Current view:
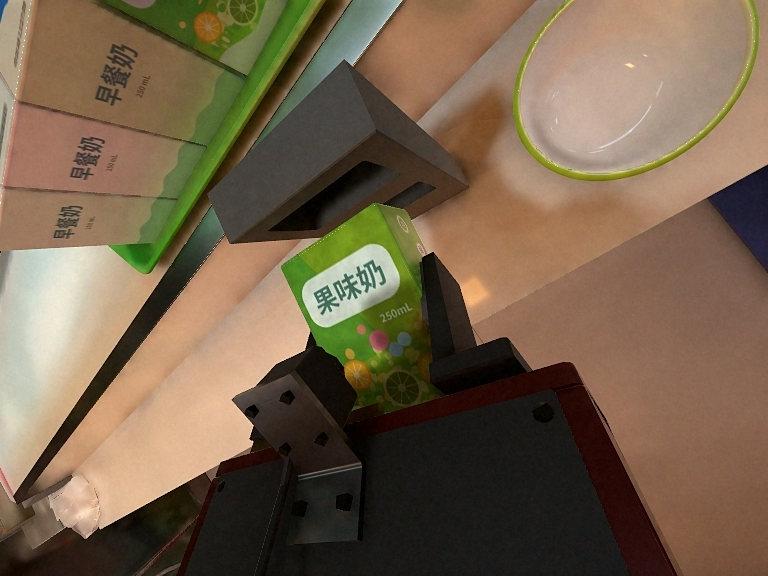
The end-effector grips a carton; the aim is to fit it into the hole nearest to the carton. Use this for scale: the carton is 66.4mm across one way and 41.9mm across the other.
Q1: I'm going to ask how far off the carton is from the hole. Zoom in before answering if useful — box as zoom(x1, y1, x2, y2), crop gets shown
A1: zoom(180, 40, 540, 400)
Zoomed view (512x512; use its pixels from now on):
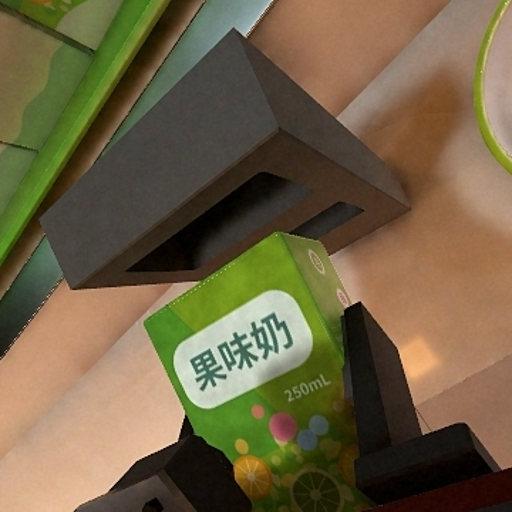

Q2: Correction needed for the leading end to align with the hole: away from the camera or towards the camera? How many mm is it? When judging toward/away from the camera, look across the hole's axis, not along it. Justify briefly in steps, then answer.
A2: Leading end at [233, 278], hole at [221, 231]
Gap along the axis ≈ 17.3 mm
Pushed straight in, it lands at [214, 238]
Its miss has a component of 3.8 px away from the camera
Scale that way ≈ 0.86 px/mm
Offset = 3.8 / 0.86 = 4.4 mm
Answer: towards, 4.4 mm

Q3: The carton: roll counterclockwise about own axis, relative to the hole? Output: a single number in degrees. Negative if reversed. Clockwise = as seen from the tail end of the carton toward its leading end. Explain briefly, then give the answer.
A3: Across its leading end, its midline runs from [175, 316] to [301, 234]
Matched to the hole, that would run from [177, 316] to [300, 234]
So it's rolled about 3° clockwise
Answer: -3

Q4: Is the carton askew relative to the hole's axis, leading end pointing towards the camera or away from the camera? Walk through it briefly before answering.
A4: If it were straight, the carton would be seen about 78° from end-on
It's seen about 76° from end-on
Its tail end leans 78 - 76 = 2° towards the camera, so its leading end points away from the camera
Answer: away

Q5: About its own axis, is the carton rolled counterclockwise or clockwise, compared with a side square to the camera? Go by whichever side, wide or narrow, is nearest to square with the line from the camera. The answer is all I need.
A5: counterclockwise

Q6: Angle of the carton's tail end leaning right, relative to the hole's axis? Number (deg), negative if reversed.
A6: 2

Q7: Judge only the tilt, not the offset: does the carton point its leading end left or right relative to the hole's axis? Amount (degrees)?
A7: left, 2°

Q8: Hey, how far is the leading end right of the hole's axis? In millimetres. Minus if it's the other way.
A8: -3.5

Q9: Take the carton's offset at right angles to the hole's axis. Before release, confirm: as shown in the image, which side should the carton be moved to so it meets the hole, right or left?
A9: Right
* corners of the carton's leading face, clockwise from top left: [139, 320], [276, 228], [321, 239], [204, 312]
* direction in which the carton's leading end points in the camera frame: [-0.44, -0.90, 0.03]
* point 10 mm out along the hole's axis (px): [232, 255]
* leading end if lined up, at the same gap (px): [240, 272]
